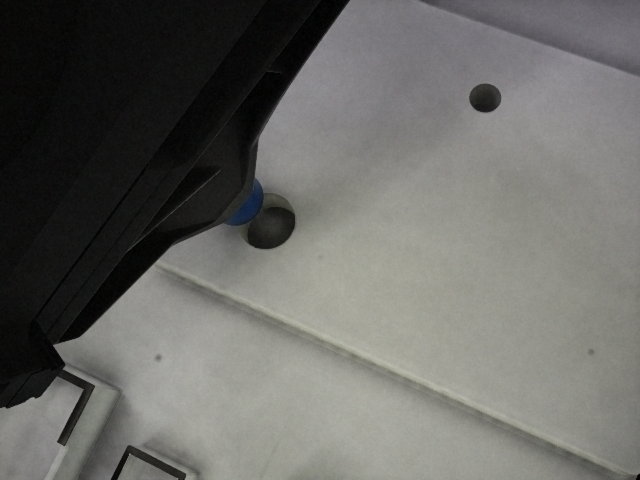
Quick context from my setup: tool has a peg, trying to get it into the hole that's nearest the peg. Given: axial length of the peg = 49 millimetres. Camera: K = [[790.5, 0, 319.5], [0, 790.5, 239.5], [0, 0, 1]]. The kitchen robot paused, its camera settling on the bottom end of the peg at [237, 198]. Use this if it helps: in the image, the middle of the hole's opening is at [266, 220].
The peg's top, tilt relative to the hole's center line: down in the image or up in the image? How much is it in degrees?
Down, 5 degrees
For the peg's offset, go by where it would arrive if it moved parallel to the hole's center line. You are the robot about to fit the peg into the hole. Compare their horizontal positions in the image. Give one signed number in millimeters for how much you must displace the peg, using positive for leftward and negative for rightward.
-8 mm
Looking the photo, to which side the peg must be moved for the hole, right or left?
Right
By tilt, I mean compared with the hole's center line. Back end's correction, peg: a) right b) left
a
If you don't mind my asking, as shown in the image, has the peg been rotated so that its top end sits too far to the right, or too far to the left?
Its top end sits 5° too far to the left.
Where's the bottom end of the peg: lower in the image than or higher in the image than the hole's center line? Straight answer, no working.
Higher
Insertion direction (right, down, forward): [0.12, 0.26, 0.96]
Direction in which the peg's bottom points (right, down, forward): [0.20, 0.18, 0.96]
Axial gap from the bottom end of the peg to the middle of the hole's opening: 4 mm
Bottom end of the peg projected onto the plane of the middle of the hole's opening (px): [240, 203]
